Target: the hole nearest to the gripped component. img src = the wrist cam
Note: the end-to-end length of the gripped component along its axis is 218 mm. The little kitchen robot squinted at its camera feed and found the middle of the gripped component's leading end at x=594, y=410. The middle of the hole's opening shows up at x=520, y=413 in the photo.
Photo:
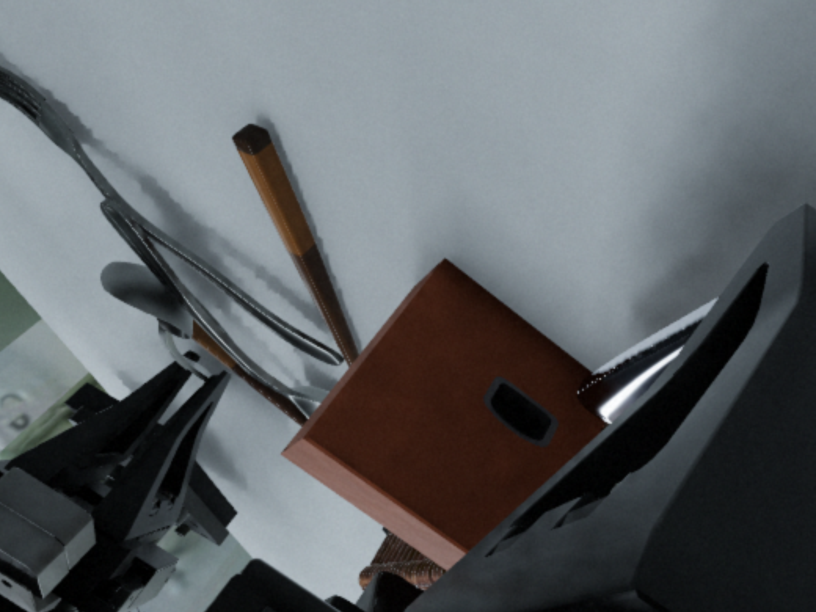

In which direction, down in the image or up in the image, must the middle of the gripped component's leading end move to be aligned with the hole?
Up
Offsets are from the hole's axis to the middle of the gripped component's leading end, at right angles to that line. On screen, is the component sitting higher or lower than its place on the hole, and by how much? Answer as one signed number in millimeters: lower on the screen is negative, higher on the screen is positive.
-6.0 mm
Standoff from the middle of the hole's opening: 30.1 mm
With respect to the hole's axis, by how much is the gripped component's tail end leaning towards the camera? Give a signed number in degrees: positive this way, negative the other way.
1
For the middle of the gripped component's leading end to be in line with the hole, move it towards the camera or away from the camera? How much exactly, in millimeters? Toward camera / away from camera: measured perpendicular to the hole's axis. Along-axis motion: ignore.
Towards, 6.6 mm
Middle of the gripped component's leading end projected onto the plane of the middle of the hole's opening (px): x=545, y=427
